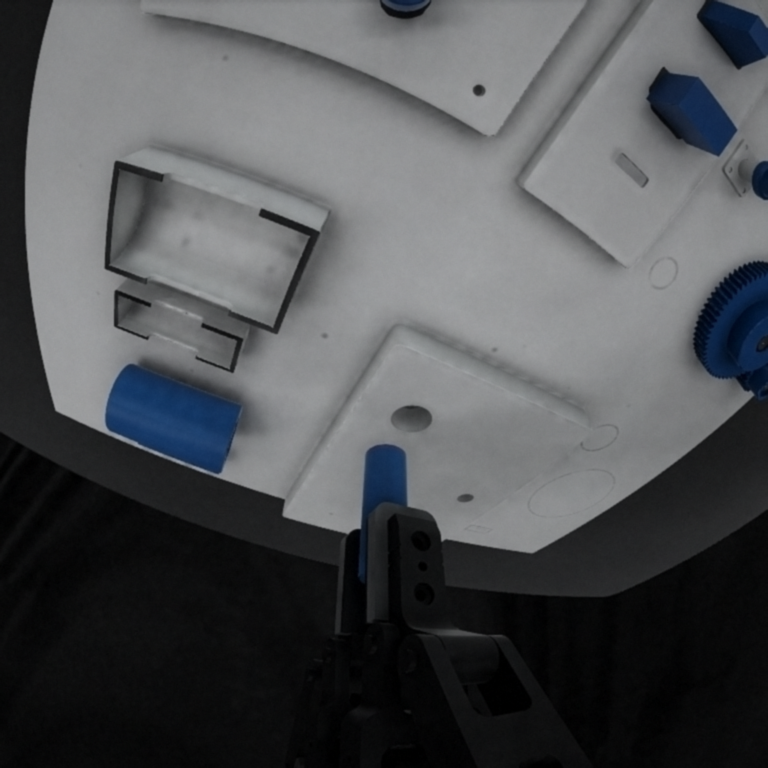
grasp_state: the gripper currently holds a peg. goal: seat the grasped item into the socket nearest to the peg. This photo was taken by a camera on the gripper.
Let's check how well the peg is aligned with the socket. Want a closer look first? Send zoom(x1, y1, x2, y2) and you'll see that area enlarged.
zoom(310, 380, 480, 550)
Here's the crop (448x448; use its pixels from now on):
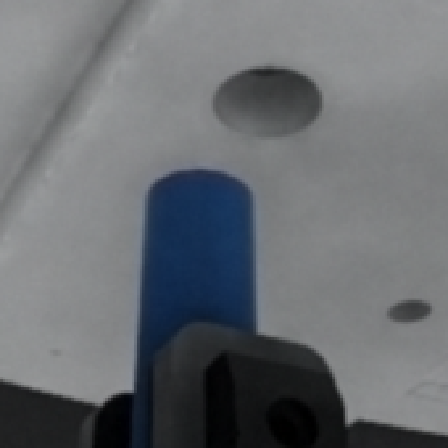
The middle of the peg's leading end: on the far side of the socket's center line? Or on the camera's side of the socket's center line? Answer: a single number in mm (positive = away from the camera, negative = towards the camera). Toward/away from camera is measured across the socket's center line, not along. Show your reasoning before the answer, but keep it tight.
Leading end at (199, 200), socket at (267, 105)
Gap along the axis ≈ 16.8 mm
Pushed straight in, it lands at (202, 113)
Its miss has a component of 7.9 px away from the camera
Scale that way ≈ 4.19 px/mm
Offset = 7.9 / 4.19 = 1.9 mm
So: 1.9
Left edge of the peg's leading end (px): (145, 200)
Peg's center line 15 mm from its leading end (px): (198, 287)
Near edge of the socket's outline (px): (268, 67)
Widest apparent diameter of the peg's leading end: 109 px
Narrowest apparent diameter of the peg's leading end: 64 px
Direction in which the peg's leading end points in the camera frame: [0.02, -0.68, 0.73]
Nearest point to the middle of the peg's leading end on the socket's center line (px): (270, 192)
